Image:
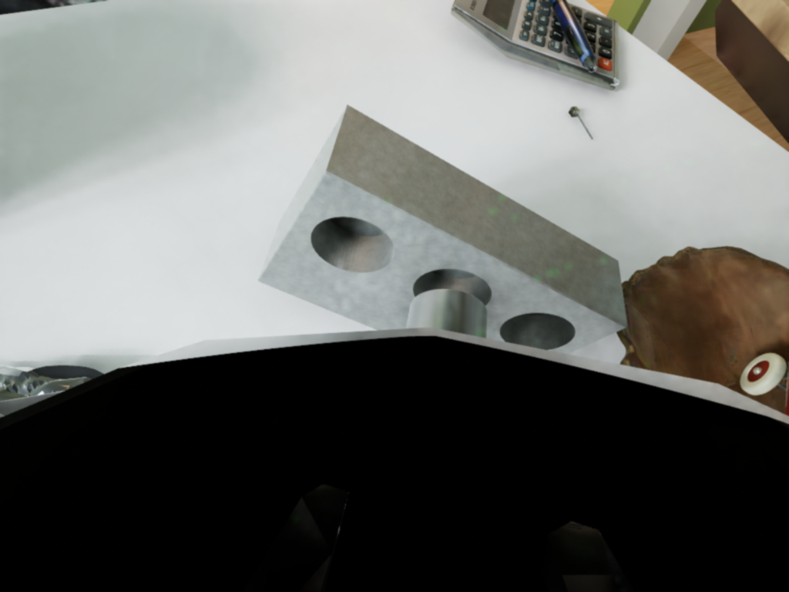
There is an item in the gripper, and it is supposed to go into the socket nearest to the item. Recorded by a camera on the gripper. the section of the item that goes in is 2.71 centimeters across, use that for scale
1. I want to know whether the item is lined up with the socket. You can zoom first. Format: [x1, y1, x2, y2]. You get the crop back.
[370, 180, 540, 350]
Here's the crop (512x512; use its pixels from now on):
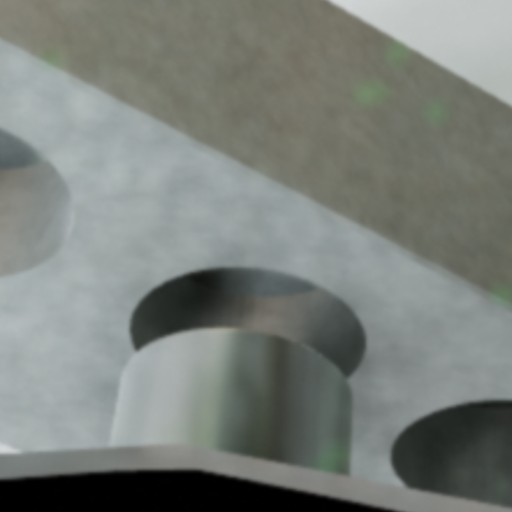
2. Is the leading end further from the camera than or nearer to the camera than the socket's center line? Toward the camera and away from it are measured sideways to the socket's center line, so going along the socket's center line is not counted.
Nearer
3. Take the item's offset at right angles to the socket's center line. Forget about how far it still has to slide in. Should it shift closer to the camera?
No
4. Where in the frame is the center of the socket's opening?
(246, 340)
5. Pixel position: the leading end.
(236, 389)
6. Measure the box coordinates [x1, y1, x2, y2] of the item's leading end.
[122, 324, 353, 447]
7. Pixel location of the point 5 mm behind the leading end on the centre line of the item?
(232, 427)
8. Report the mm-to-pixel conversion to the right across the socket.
8.1
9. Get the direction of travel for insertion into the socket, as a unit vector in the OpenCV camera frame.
[0.14, -0.82, 0.56]
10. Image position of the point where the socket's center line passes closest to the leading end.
(238, 424)
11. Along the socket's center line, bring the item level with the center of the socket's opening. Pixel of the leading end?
(244, 303)
